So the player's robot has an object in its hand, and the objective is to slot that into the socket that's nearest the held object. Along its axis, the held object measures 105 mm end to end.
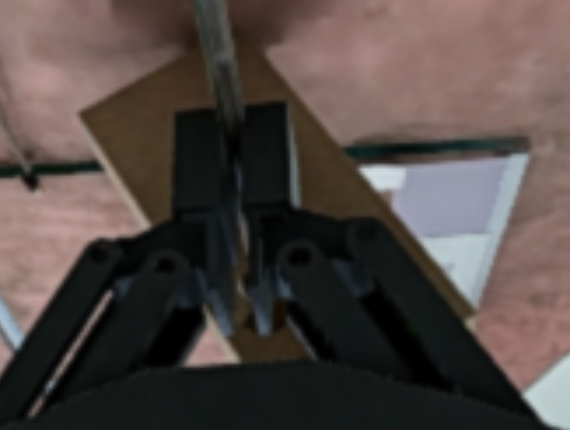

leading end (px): (262, 287)
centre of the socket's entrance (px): (265, 306)
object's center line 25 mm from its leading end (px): (245, 204)
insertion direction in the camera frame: [0.14, 0.44, 0.89]
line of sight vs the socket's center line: 27 degrees
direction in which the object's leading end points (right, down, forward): [0.16, 0.57, 0.80]
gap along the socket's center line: 14 mm
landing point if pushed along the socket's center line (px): (269, 316)
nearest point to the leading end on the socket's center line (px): (259, 276)
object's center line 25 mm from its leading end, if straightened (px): (249, 221)
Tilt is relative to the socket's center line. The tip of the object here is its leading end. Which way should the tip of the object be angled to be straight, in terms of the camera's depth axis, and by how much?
Away from the camera, 9°
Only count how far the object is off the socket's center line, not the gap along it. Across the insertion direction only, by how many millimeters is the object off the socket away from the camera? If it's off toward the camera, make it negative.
-3 mm
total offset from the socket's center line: 3 mm
